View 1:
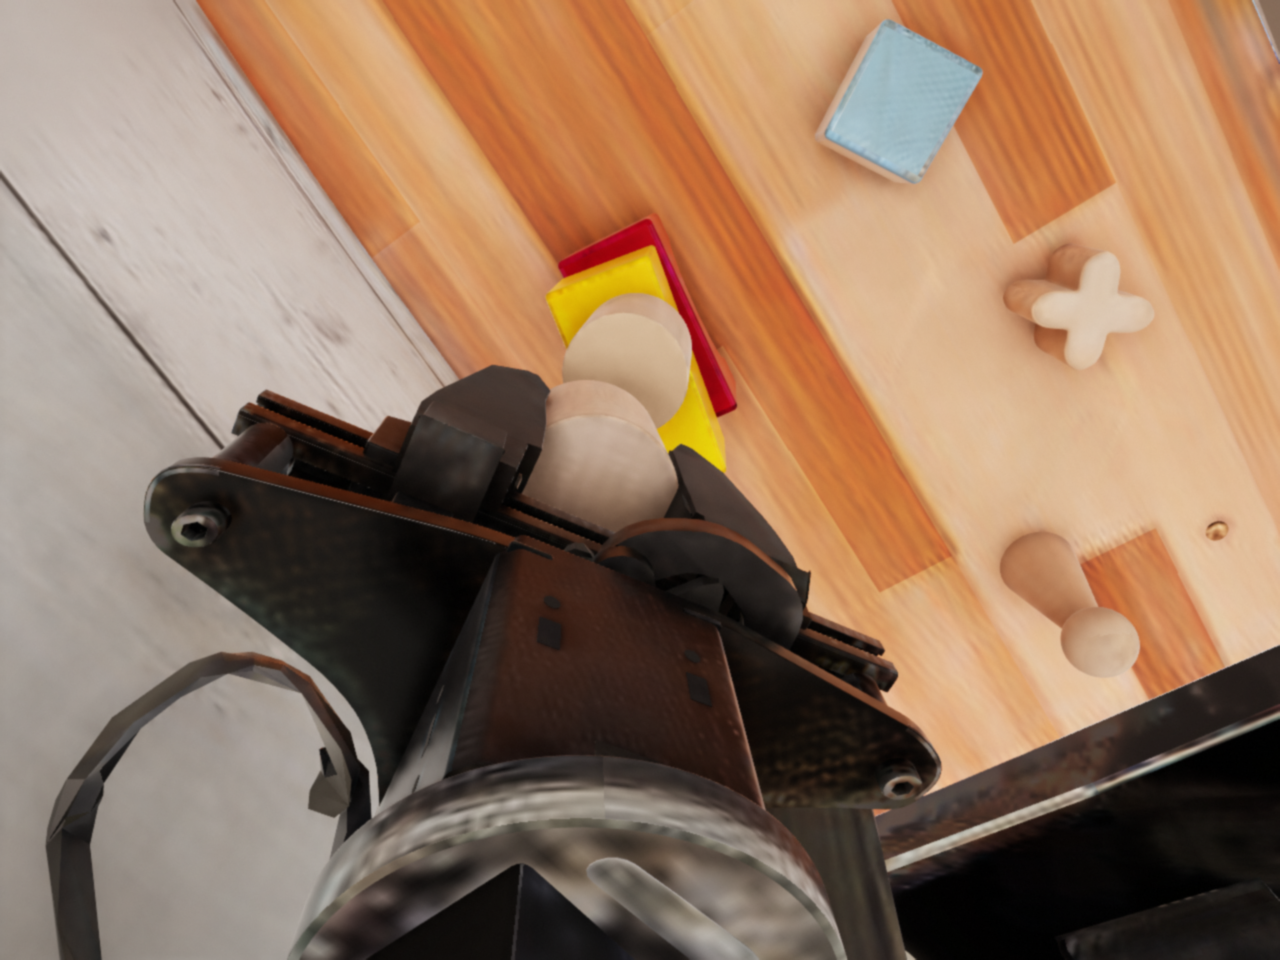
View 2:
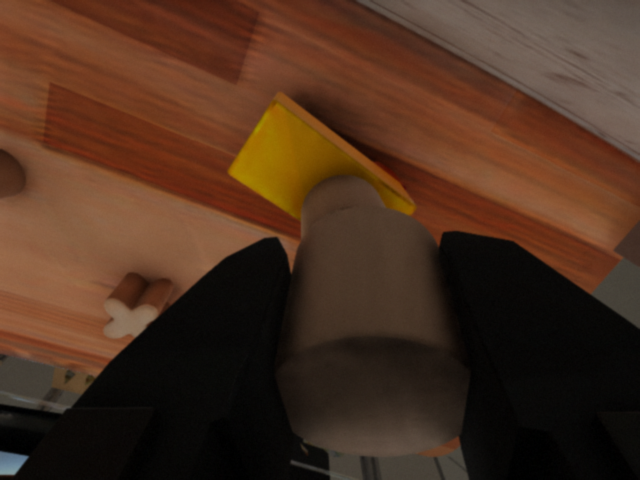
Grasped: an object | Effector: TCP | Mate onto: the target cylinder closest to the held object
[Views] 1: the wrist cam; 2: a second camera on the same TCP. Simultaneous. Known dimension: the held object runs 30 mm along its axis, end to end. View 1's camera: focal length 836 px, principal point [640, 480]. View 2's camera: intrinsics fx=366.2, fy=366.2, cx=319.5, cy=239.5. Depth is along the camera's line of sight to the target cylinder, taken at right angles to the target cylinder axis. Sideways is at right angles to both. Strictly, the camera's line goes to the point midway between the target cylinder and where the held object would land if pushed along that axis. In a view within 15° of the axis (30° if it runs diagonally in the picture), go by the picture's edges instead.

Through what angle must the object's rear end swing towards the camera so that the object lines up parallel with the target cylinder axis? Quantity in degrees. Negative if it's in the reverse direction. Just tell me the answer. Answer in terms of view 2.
+6

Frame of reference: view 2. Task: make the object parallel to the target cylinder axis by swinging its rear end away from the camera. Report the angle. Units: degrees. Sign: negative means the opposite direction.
-6

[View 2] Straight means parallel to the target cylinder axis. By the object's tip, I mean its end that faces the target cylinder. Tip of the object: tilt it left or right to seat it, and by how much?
Left by 9°

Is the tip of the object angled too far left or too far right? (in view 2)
Too far right

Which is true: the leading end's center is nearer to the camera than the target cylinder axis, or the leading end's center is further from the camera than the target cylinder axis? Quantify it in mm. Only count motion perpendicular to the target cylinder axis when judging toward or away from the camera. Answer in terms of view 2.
10.5 mm nearer

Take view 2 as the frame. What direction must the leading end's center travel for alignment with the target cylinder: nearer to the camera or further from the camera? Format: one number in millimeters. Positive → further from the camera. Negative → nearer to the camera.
+10.5
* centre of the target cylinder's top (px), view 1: [624, 376]
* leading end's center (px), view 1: [586, 451]
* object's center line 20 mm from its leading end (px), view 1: [590, 481]
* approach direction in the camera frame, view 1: [0.08, -0.35, 0.93]
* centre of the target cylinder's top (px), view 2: [352, 255]
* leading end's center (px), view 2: [366, 267]
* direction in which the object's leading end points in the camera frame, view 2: [0.08, -0.57, 0.82]
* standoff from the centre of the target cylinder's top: 24.4 mm
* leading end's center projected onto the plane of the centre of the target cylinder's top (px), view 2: [351, 219]
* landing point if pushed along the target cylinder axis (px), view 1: [601, 416]

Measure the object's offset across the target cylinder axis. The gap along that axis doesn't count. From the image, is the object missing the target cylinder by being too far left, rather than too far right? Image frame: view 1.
Yes

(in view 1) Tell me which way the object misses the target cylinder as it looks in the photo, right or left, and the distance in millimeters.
Left, 1.2 millimeters
